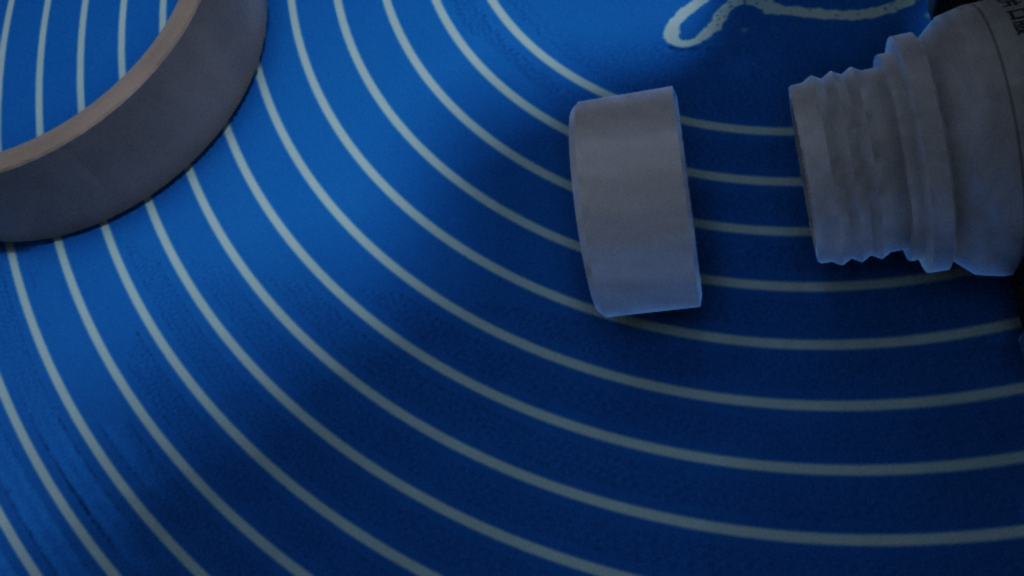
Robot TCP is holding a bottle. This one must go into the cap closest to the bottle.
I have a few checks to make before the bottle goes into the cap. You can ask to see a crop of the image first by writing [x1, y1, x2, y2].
[464, 0, 1024, 560]
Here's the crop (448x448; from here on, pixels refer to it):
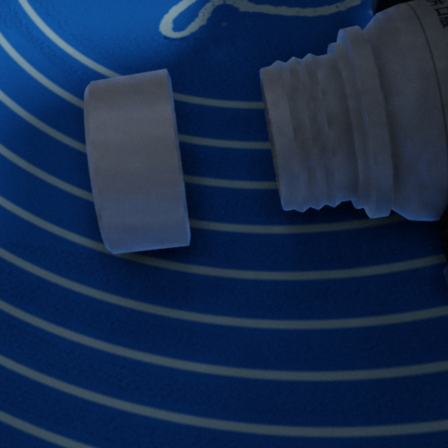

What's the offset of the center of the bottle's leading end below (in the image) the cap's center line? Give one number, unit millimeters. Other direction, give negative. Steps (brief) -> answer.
Leading end at (271, 140), cap at (180, 157)
Gap along the axis ≈ 15.8 mm
Pushed straight in, it lands at (179, 152)
Its miss has a component of 4.6 px up in the image
Scale that way ≈ 5.61 px/mm
Offset = 4.6 / 5.61 = 0.8 mm
Final answer: -0.8

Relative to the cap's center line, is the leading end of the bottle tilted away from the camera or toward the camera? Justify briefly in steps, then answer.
If it were straight, the bottle would be seen about 96° from end-on
It's seen about 92° from end-on
Its rear end leans 96 - 92 = 4° toward the camera, so its leading end points away from the camera
Final answer: Away

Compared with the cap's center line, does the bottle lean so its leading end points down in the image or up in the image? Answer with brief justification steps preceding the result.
Leading end at (271, 140)
20 mm back along its center line: (393, 117)
If it were straight, that would be at (392, 123)
The difference has a component of 5.7 px up in the image
At about 5.96 px/mm, that's 5.7 / 5.96 = 1.0 mm
Its rear end leans asin(1.0 / 20) = 3° that way, so its leading end points down in the image
Final answer: Down
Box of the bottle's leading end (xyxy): [259, 68, 283, 211]
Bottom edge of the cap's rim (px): (189, 233)
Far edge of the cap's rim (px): (180, 157)
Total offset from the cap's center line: 1.9 mm
